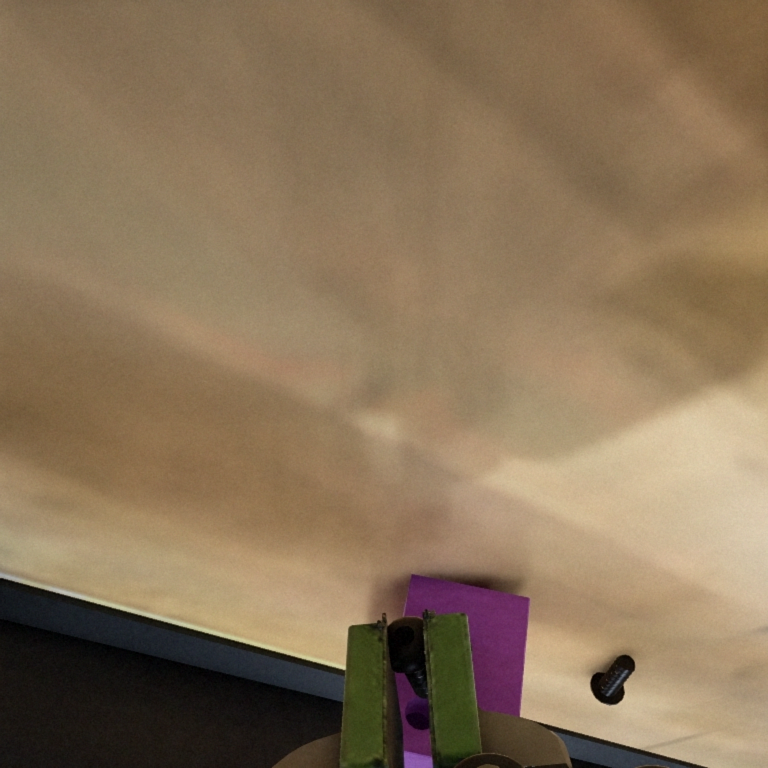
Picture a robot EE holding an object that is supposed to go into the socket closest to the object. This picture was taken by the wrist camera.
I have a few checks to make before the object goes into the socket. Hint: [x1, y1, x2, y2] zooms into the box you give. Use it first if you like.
[300, 558, 510, 768]
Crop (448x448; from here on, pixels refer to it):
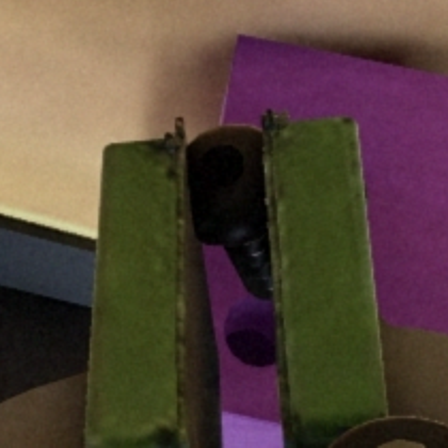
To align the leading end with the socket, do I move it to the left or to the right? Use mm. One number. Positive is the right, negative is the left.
0.2
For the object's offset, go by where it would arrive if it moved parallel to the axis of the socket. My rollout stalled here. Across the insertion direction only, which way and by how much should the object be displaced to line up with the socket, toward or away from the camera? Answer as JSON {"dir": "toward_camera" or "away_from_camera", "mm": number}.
{"dir": "away_from_camera", "mm": 2.9}
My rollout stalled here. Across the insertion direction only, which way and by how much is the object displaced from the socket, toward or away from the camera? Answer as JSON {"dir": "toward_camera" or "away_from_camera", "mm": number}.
{"dir": "toward_camera", "mm": 2.9}
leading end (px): (274, 273)
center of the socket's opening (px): (258, 330)
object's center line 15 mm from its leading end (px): (234, 192)
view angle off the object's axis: 29°
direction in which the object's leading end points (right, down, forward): [0.26, 0.69, 0.67]
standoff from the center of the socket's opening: 25.5 mm
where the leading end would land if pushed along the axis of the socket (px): (247, 357)
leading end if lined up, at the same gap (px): (286, 245)
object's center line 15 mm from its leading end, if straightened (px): (294, 214)
